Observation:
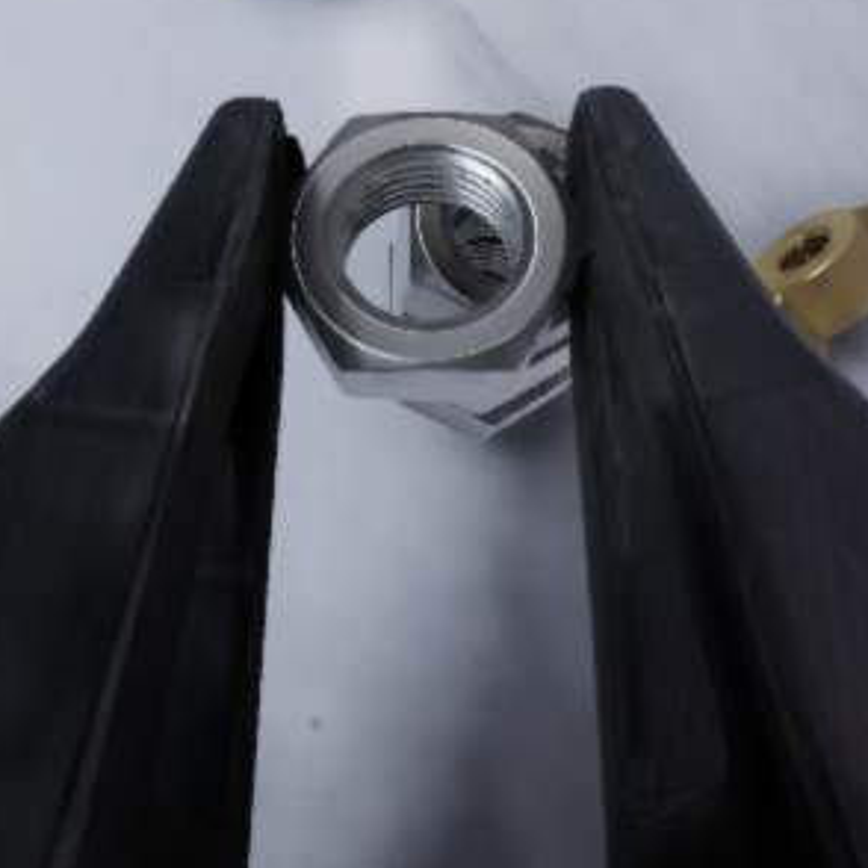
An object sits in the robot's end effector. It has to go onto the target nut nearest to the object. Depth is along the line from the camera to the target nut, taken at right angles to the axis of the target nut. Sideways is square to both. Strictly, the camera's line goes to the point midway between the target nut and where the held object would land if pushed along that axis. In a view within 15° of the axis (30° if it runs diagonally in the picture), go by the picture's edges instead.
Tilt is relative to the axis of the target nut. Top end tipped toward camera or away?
toward
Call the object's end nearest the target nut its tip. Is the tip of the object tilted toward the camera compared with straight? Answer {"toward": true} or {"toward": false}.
{"toward": false}
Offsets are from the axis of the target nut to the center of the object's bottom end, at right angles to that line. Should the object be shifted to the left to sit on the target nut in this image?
No
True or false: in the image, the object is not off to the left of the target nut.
False
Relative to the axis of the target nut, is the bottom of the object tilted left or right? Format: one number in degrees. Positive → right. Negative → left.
+5
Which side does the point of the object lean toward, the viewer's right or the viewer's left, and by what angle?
The viewer's right, 5°
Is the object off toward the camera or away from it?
toward
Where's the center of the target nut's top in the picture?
(524, 214)
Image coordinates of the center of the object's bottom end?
(427, 279)
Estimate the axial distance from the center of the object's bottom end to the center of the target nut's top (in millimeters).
10.9 mm
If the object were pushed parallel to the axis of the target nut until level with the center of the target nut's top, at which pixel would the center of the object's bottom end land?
(412, 315)
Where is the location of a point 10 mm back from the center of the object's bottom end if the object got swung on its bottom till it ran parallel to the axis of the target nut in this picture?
(442, 240)
